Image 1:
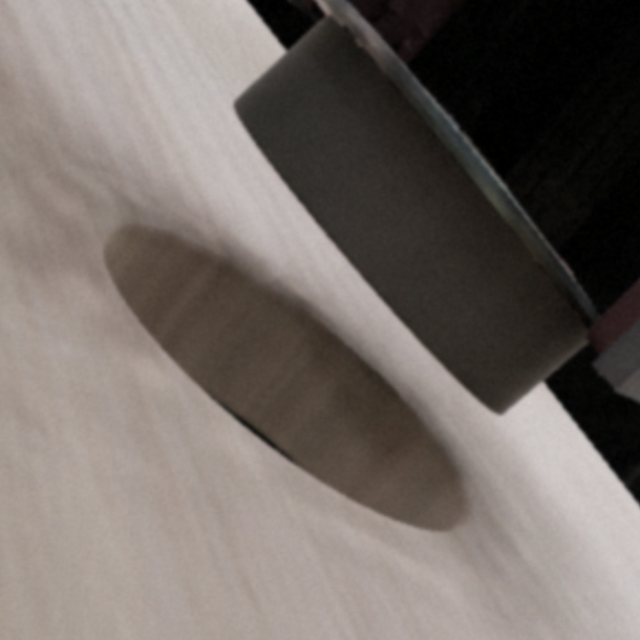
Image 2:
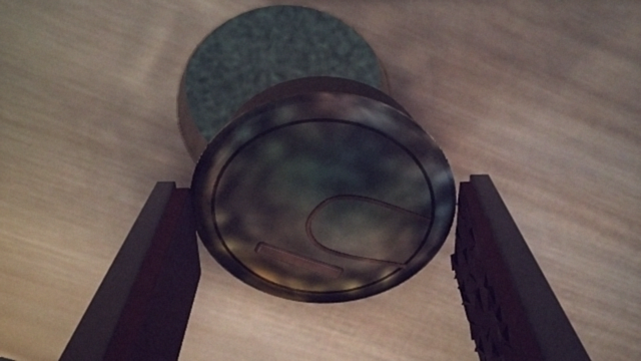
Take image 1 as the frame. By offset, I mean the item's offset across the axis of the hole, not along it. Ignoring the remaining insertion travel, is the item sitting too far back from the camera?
Yes.
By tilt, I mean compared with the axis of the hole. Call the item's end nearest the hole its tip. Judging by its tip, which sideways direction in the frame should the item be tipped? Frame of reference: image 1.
Right
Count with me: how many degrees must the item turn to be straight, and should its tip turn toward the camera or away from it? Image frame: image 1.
6 degrees, away from the camera.
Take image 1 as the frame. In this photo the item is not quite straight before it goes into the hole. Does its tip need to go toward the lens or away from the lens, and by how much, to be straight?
Away from the lens, 6°
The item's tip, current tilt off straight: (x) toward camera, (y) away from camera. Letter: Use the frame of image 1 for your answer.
x
